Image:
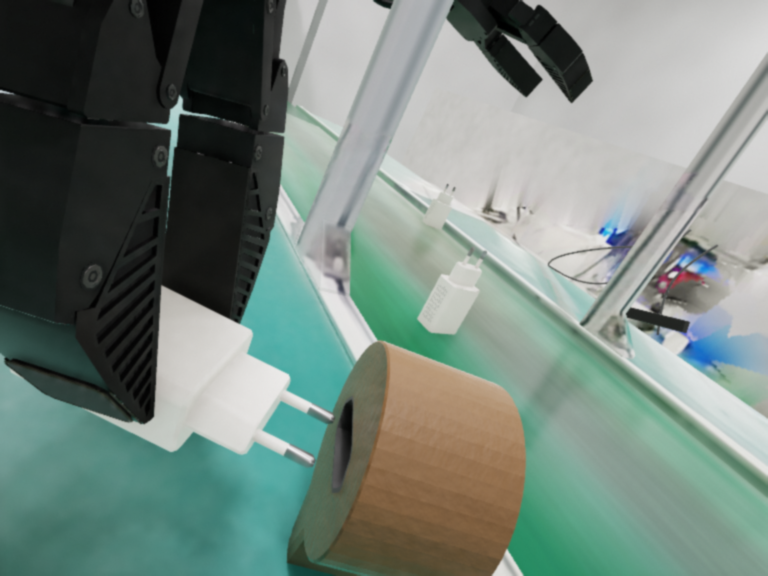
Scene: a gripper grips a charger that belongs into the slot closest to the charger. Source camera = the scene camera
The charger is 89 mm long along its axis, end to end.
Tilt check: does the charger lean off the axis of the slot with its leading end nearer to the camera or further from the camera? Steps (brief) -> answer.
If it were straight, the charger would be seen about 79° from end-on
It's seen about 88° from end-on
Its back end leans 88 - 79 = 9° further from the camera, so its leading end points nearer to the camera
Final answer: Nearer
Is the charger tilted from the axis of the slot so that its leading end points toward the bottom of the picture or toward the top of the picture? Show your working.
Leading end at (324, 440)
50 mm back along its center line: (179, 368)
If it were straight, that would be at (161, 388)
The difference has a component of 24.9 px toward the top of the picture
At about 3.57 px/mm, that's 24.9 / 3.57 = 7.0 mm
Its back end leans asin(7.0 / 50) = 8° that way, so its leading end points toward the bottom of the picture
Final answer: Down
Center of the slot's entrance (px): (343, 440)
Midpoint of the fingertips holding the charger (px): (153, 370)
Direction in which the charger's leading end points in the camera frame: [0.90, 0.44, 0.00]
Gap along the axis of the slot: 4.9 mm
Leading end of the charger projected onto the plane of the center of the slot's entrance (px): (339, 445)
